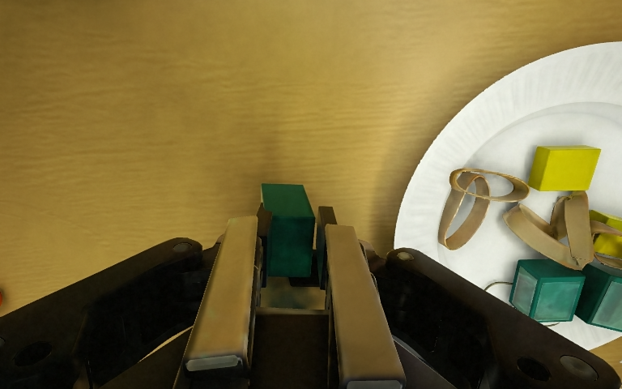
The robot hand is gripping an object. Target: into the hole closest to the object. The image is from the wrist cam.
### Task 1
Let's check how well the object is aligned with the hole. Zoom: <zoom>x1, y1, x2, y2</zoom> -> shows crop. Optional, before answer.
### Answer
<zoom>220, 170, 390, 340</zoom>
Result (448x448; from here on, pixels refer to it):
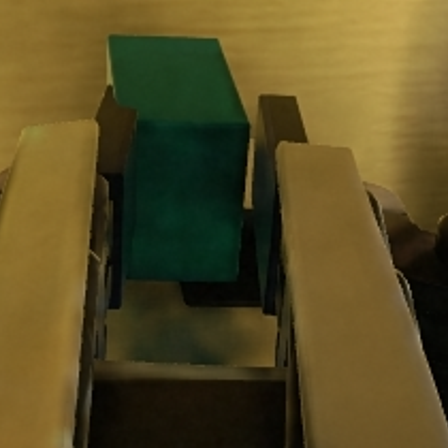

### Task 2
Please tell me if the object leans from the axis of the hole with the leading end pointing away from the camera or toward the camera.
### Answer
away

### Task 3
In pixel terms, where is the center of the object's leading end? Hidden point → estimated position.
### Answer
[167, 226]

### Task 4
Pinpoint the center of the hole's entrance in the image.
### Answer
[236, 252]

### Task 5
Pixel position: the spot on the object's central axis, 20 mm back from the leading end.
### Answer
[167, 143]

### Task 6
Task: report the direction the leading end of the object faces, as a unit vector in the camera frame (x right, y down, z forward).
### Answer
[-0.04, 0.87, 0.49]

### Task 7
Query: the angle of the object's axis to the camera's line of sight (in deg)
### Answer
49

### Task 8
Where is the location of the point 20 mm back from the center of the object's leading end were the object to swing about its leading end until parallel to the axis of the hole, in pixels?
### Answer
[169, 134]

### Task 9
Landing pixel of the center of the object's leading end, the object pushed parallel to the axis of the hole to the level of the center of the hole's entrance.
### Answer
[167, 250]
